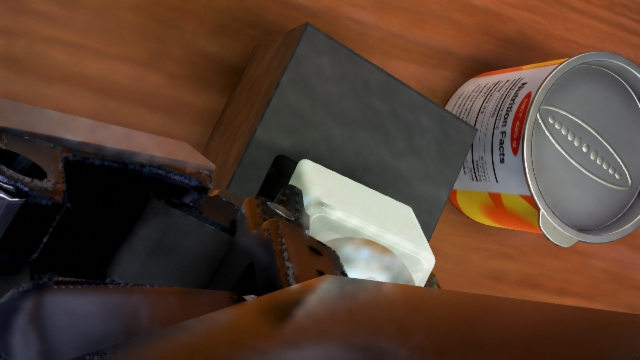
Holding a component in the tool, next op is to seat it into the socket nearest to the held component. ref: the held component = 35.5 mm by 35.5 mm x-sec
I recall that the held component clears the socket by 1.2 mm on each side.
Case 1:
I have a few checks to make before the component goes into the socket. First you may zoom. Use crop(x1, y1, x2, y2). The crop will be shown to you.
crop(130, 50, 440, 360)
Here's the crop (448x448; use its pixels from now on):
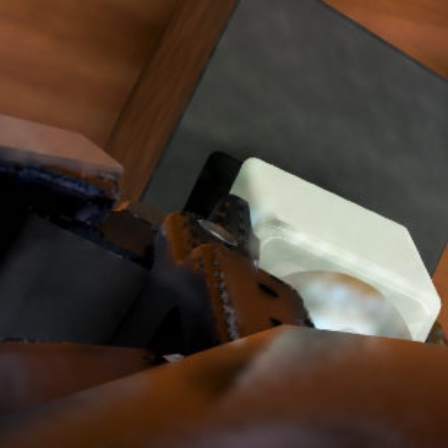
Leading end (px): (291, 273)
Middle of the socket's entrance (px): (251, 272)
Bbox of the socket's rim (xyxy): [128, 146, 364, 394]
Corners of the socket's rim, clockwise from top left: (213, 146), (364, 228), (289, 394), (128, 321)
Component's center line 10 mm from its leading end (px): (294, 283)
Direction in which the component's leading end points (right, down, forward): [-0.04, -0.11, 0.99]
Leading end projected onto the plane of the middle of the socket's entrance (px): (272, 268)
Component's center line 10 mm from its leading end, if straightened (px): (312, 279)
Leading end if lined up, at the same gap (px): (270, 278)

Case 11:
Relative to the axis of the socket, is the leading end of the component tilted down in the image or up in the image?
Up

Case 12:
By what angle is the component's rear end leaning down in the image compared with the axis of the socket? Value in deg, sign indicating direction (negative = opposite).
10

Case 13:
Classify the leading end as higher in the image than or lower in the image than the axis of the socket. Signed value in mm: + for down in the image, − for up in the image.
-2.0

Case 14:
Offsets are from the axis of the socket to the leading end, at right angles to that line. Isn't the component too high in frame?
Yes

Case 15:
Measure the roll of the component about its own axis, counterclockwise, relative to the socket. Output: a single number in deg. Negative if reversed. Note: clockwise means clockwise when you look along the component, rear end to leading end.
3

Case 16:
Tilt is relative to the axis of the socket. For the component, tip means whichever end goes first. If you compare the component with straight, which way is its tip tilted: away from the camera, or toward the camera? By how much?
Away from the camera, 19 degrees

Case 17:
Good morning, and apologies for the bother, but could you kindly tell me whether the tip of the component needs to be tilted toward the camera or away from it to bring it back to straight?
Toward

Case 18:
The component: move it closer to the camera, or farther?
Closer

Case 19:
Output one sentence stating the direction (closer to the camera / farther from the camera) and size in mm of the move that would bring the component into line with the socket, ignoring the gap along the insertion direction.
Move it 4.1 mm closer to the camera.
